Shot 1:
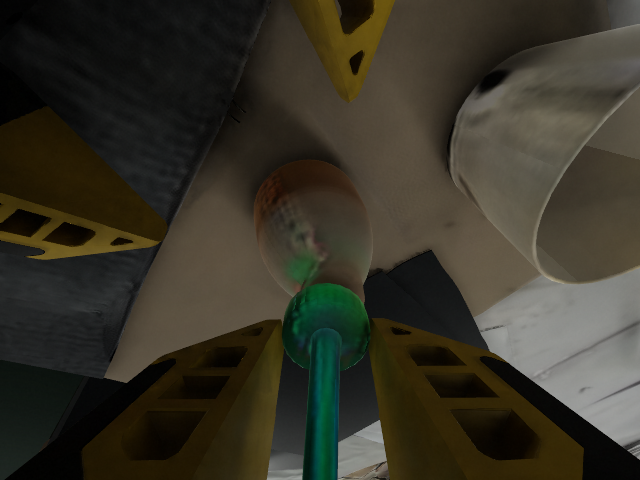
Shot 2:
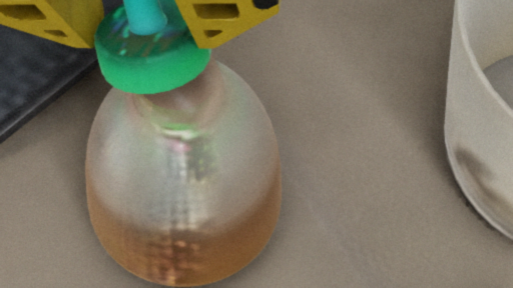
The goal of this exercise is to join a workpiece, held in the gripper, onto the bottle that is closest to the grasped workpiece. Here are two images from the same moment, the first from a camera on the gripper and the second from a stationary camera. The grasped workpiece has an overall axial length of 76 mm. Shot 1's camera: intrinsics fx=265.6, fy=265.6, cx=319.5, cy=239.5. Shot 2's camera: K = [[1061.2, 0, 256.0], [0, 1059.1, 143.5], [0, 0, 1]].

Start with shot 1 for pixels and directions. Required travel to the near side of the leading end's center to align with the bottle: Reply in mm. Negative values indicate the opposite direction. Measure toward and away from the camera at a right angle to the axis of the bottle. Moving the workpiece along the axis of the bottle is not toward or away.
-1
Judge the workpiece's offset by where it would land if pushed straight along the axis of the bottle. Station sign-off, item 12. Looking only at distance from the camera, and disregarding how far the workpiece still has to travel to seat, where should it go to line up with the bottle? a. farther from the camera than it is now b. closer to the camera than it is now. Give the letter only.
a
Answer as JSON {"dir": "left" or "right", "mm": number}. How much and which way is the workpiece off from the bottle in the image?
{"dir": "left", "mm": 6}
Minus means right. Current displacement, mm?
6 mm
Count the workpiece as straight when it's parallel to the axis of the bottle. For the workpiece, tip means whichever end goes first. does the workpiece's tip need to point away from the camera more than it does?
no
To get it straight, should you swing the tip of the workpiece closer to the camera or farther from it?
closer
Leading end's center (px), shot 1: (325, 319)
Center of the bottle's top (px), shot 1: (336, 305)
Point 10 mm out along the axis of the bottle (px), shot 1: (342, 325)
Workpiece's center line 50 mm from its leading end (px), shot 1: (326, 460)
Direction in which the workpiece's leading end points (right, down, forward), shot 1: [0.02, -0.31, 0.95]
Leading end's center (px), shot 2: (156, 59)
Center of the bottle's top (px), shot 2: (177, 74)
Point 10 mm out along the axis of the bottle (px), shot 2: (176, 55)
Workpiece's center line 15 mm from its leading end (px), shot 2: (146, 17)
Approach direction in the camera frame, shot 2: [-0.02, 0.48, 0.87]
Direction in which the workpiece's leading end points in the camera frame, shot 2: [0.12, 0.73, 0.68]
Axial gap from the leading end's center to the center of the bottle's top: 6 mm
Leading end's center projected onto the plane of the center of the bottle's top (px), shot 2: (157, 71)
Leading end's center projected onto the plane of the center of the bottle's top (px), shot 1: (322, 307)
